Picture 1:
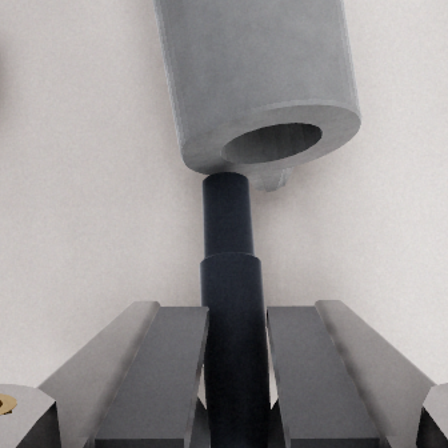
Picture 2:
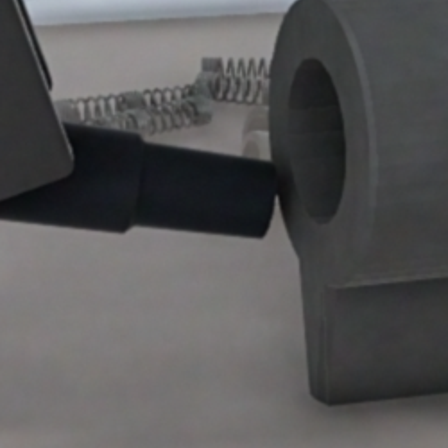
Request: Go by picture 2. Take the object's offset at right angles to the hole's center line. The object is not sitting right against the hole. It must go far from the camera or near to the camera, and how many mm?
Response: Near to the camera, by 10 mm.
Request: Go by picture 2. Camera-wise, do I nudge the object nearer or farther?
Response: nearer
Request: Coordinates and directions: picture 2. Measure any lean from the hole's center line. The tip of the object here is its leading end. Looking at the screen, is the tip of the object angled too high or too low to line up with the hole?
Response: Too low
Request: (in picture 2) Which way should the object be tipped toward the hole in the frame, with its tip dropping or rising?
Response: rising
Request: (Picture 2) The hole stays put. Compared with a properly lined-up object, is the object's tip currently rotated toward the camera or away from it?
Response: The tip is rotated 3.0° toward the camera.
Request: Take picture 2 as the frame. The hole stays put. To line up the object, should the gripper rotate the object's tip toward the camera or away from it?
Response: Rotate the tip 3.0° away from the camera.
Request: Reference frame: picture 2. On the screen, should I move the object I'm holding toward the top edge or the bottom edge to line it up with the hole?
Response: top
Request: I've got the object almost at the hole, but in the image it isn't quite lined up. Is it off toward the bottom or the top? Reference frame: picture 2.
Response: bottom
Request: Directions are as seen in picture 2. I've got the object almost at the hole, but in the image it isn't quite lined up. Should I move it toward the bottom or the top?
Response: top
